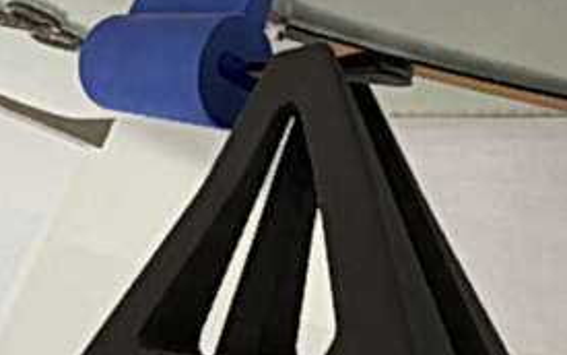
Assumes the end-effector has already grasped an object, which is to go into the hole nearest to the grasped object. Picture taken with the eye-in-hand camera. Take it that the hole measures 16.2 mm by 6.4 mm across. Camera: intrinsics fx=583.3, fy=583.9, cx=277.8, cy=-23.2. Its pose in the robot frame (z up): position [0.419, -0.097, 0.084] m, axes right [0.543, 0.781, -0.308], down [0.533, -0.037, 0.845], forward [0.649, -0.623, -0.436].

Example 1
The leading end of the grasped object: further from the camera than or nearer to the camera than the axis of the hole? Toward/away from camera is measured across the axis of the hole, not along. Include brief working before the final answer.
Leading end at (258, 72), hole at (239, 72)
Gap along the axis ≈ 2.0 mm
Pushed straight in, it lands at (252, 72)
Its miss has a component of 12.9 px further from the camera
Scale that way ≈ 2.65 px/mm
Offset = 12.9 / 2.65 = 4.9 mm
Answer: Further
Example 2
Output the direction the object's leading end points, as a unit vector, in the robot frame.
[0.02, -1.00, 0.08]
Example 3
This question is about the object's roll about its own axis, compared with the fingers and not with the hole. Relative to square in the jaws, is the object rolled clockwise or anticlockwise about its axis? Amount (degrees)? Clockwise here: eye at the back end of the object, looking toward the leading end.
8° anticlockwise
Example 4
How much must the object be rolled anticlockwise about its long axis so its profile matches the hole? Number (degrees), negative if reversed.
-7
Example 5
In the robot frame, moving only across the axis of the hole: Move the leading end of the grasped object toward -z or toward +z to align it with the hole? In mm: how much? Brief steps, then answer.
Move toward the bottom of the picture ≈ 0.3 mm, along [0.37, 0.00, 0.93]
Move further from the camera ≈ -4.9 mm, along [0.93, 0.00, -0.37]
z: 0.3 × 0.93 + -4.9 × -0.37 = 2.1 mm
Answer: 2.1 mm +z
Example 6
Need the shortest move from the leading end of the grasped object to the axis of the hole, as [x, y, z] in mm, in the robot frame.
[-4.4, 0.0, 2.1]
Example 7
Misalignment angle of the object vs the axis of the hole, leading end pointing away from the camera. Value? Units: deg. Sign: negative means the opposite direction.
0
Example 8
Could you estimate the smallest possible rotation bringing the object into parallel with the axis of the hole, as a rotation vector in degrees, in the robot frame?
[5, 0, -1]
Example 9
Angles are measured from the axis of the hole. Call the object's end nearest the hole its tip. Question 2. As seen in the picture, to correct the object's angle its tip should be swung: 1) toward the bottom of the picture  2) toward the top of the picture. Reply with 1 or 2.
2
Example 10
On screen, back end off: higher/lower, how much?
Higher, 5°
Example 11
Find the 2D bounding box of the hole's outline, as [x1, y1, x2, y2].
[217, 50, 259, 93]
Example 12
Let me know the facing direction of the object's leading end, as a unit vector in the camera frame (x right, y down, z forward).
[-0.79, 0.12, 0.60]
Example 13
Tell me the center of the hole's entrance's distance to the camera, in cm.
14.6 cm
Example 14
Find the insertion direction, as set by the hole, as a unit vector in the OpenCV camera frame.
[-0.78, 0.04, 0.62]
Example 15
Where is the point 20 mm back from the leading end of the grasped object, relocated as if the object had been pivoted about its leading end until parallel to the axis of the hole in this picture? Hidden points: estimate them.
(324, 78)
